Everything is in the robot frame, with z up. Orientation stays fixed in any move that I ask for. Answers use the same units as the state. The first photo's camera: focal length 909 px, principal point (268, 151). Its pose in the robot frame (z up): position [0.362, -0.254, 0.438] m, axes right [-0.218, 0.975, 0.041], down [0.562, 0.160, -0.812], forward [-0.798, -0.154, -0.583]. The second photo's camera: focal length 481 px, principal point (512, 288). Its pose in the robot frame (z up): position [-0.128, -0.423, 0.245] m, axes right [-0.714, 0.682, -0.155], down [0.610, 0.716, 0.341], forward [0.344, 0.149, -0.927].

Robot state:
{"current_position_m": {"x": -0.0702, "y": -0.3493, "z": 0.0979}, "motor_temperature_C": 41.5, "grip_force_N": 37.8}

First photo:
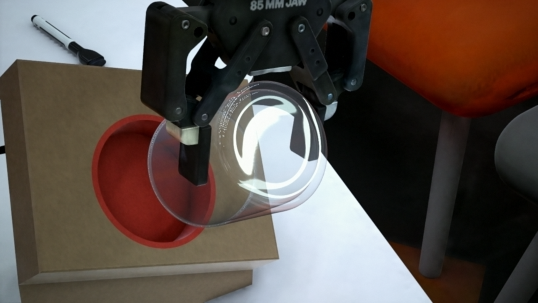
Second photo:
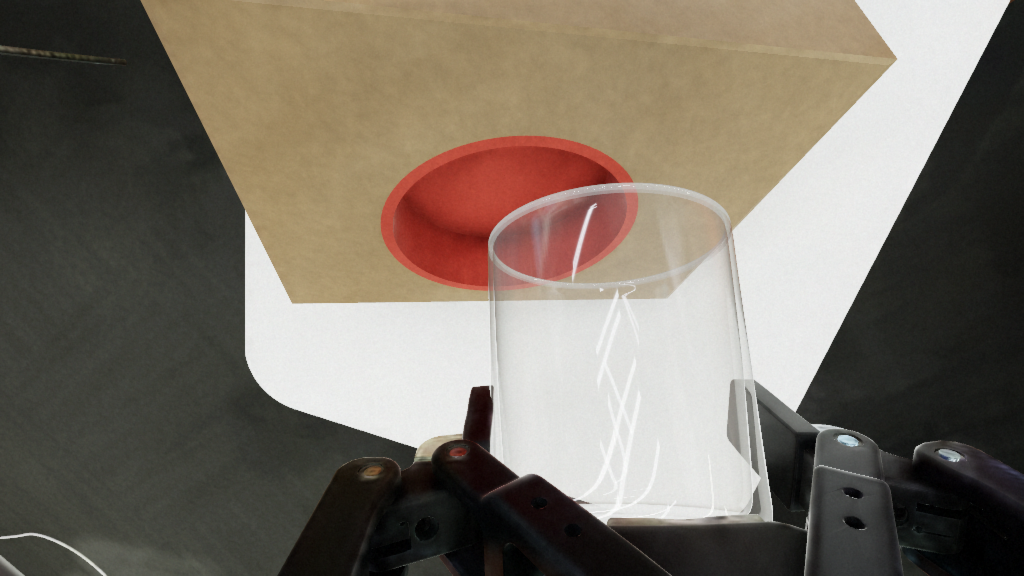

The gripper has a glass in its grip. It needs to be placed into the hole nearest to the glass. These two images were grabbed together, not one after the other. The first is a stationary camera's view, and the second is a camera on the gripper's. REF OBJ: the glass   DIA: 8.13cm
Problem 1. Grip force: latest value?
37.8 N
